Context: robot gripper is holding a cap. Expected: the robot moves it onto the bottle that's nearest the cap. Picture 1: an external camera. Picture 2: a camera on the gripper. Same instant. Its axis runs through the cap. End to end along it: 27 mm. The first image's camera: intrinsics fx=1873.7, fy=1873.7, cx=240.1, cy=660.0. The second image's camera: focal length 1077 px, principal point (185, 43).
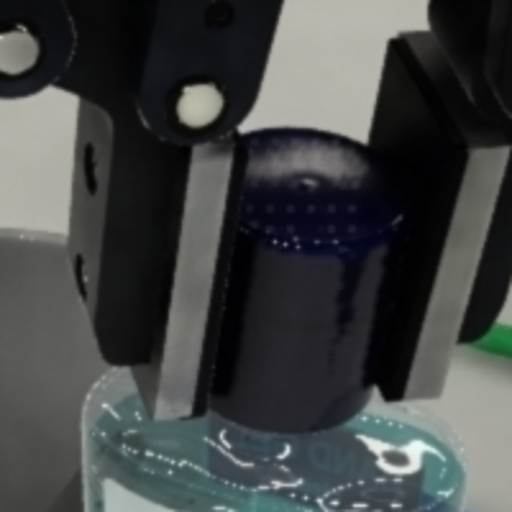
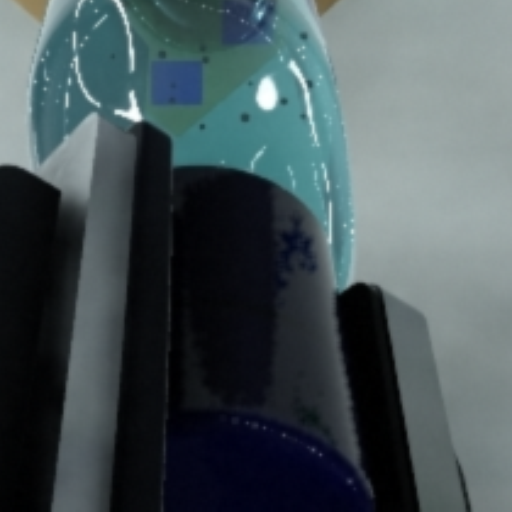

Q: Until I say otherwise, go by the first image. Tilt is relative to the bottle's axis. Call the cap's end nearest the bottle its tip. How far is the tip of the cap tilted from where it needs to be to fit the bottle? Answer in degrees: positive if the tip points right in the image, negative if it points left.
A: -5.1°
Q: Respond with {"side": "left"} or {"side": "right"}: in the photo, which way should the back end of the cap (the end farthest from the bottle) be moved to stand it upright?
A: {"side": "left"}
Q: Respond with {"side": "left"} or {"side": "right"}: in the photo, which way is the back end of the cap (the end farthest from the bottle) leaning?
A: {"side": "right"}
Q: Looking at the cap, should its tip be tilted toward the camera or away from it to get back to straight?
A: toward
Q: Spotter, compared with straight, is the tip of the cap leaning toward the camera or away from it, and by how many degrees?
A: Away from the camera, 3.3°
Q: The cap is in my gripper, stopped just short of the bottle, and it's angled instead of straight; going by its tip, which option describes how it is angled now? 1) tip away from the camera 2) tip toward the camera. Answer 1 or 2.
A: 1
